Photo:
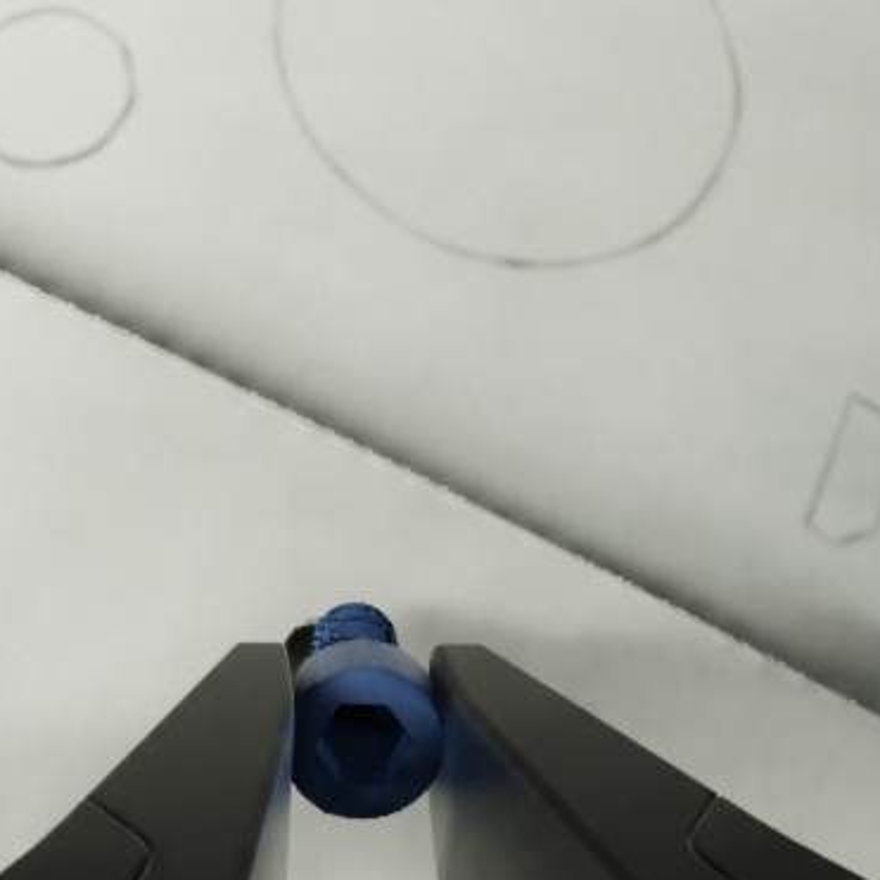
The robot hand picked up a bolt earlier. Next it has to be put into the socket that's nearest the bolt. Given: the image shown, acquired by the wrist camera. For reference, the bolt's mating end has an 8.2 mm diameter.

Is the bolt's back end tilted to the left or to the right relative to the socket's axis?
Left
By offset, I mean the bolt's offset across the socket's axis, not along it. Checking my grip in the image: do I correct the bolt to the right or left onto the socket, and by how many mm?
Left, 2 mm
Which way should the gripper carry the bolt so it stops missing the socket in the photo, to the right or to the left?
It should carry it to the left.
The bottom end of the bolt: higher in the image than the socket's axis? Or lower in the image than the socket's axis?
Higher
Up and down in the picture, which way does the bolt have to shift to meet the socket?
Down
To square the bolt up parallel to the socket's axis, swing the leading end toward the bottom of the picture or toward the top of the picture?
Down
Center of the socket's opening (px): (324, 658)
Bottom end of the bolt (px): (353, 641)
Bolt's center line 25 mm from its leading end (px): (362, 731)
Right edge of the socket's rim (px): (366, 658)
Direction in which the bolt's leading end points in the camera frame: [0.07, -0.22, 0.97]
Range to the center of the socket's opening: 14.6 cm
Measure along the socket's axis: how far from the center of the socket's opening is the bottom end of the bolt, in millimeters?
Can't tell exactly when looking along the axis: about 4 to 20 mm. A look from the side would settle it.
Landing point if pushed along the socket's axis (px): (338, 647)
